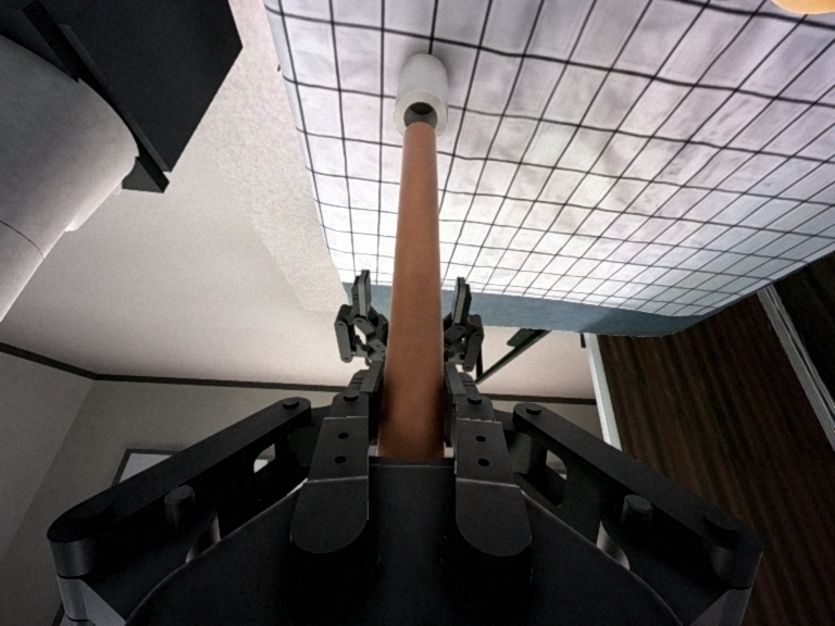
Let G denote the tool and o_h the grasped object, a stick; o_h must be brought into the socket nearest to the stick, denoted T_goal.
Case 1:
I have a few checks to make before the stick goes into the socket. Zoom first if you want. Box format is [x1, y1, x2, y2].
[330, 50, 510, 230]
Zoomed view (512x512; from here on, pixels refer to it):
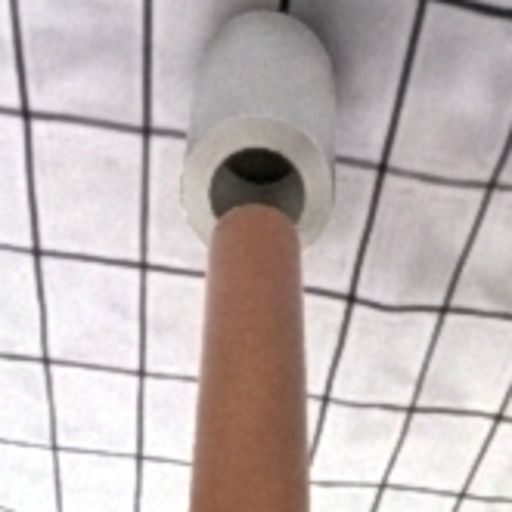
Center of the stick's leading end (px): (254, 249)
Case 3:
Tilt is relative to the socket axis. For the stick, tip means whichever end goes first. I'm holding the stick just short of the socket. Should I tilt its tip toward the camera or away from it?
Toward the camera.
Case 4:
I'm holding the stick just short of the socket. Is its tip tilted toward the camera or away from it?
Away from the camera.
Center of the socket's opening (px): (257, 197)
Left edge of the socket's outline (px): (208, 193)
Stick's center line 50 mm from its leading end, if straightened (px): (246, 375)
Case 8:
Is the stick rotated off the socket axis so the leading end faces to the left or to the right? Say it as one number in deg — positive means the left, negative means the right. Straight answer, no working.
0.9
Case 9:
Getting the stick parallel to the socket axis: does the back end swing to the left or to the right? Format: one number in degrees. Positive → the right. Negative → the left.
-0.9
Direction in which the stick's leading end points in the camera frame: [0.02, -0.83, 0.56]
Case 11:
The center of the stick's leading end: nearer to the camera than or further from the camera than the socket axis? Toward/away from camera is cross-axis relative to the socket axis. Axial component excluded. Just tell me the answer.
Further
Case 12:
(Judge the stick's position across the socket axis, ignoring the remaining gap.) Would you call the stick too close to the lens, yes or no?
No
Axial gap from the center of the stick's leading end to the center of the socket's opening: 17 mm
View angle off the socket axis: 31.6°
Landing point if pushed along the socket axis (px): (257, 211)
